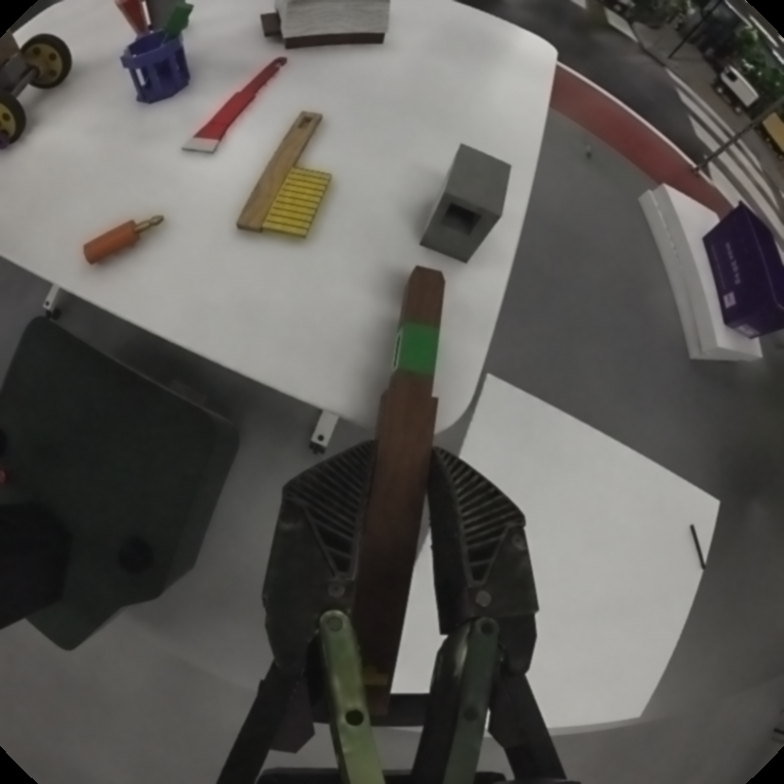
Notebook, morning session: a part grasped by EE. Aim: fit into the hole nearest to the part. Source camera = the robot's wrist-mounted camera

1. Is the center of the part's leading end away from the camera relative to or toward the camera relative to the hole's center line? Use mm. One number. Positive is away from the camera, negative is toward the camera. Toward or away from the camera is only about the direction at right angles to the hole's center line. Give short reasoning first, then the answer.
Leading end at (425, 275), hole at (460, 219)
Gap along the axis ≈ 34.4 mm
Pushed straight in, it lands at (441, 224)
Its miss has a component of 9.6 px away from the camera
Scale that way ≈ 1.23 px/mm
Offset = 9.6 / 1.23 = 7.8 mm
Answer: +7.8
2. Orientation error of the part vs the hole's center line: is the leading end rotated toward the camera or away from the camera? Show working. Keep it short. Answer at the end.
Leading end at (425, 275)
50 mm back along its center line: (411, 374)
If it were straight, that would be at (395, 369)
The difference has a component of 0.9 px away from the camera
At about 0.65 px/mm, that's 0.9 / 0.65 = 1.4 mm
Its tail end leans asin(1.4 / 50) = 2° that way, so its leading end points toward the camera
Answer: Toward
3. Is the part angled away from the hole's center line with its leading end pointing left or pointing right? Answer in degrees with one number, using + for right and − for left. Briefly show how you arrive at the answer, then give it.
Leading end at (425, 275)
50 mm back along its center line: (411, 374)
If it were straight, that would be at (395, 369)
The difference has a component of 17.5 px right
At about 2.3 px/mm, that's 17.5 / 2.3 = 7.6 mm
Its tail end leans asin(7.6 / 50) = 9° that way, so its leading end points left
Answer: -9
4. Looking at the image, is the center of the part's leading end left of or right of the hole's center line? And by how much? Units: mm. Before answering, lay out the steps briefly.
Leading end at (425, 275), hole at (460, 219)
Gap along the axis ≈ 34.4 mm
Pushed straight in, it lands at (441, 224)
Its miss has a component of 16.5 px left
Scale that way ≈ 1.94 px/mm
Offset = 16.5 / 1.94 = 8.5 mm
Answer: Left, 8.5 mm
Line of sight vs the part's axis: 60°
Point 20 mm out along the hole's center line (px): (451, 248)
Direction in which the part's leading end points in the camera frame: [0.15, -0.97, 0.20]
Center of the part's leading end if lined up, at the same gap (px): (445, 271)
